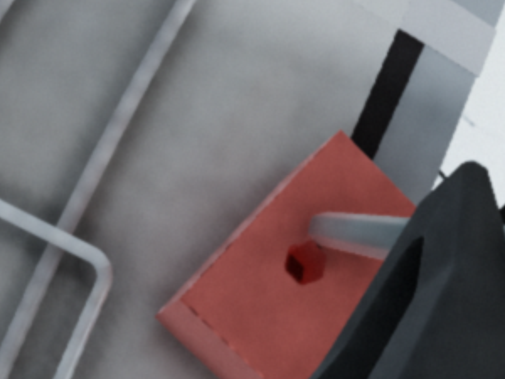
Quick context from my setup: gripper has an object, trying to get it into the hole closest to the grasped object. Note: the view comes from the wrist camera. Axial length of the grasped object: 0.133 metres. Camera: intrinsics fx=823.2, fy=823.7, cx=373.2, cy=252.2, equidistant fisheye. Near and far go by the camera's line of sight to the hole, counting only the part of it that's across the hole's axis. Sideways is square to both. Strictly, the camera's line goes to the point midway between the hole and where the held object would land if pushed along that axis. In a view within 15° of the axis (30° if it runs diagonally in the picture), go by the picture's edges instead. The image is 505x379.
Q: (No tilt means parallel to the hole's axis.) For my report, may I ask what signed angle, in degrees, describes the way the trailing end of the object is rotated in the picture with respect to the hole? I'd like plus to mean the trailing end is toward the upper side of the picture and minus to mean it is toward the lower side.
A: -10°

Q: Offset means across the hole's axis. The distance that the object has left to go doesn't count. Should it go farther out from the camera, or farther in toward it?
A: Farther in toward the camera, 7.5 mm.

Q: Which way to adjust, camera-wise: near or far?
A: Near.

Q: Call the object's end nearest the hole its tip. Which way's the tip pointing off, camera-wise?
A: Away from the camera.

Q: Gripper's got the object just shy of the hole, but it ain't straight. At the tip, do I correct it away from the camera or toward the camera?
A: Toward

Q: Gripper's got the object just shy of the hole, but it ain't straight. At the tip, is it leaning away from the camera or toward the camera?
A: Away

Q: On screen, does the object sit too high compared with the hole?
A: Yes

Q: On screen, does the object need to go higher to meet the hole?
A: No

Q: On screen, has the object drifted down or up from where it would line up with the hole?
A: Up
